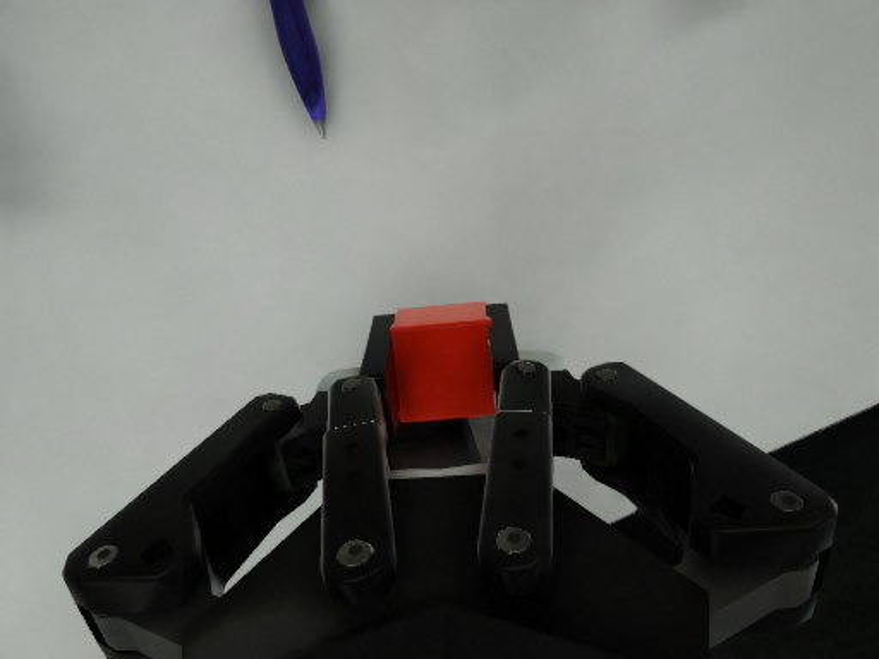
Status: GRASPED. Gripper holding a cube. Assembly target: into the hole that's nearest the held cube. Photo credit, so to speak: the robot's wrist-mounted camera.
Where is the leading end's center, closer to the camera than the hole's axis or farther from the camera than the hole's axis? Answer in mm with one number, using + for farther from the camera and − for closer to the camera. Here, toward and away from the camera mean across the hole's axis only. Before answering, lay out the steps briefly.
Leading end at (449, 403), hole at (419, 437)
Gap along the axis ≈ 19.1 mm
Pushed straight in, it lands at (454, 448)
Its miss has a component of 15.3 px closer to the camera
Scale that way ≈ 2.02 px/mm
Offset = 15.3 / 2.02 = 7.6 mm
So: -7.6
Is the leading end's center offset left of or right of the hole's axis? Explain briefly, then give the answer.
Leading end at (449, 403), hole at (419, 437)
Gap along the axis ≈ 19.1 mm
Pushed straight in, it lands at (454, 448)
Its miss has a component of 33.3 px right
Scale that way ≈ 2.95 px/mm
Offset = 33.3 / 2.95 = 11.3 mm
So: right
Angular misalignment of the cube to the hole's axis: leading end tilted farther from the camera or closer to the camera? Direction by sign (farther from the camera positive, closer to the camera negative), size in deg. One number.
-19
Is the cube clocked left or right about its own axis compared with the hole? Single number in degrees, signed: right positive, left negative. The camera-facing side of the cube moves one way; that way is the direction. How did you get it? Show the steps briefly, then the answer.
Across its leading end, its midline runs from (402, 407) to (497, 399)
Matched to the hole, that would run from (402, 410) to (495, 396)
So it's rolled about 10° left
So: -10
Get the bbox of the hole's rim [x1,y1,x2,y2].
[363, 396, 482, 484]
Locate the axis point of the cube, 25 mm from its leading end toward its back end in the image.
(442, 327)
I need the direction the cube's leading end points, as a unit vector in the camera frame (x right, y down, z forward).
[0.10, 0.97, 0.22]
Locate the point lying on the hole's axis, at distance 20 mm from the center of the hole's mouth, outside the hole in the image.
(413, 391)
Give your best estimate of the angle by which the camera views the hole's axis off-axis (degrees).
48°
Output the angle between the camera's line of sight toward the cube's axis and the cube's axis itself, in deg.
70°
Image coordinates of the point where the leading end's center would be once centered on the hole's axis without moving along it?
(413, 393)
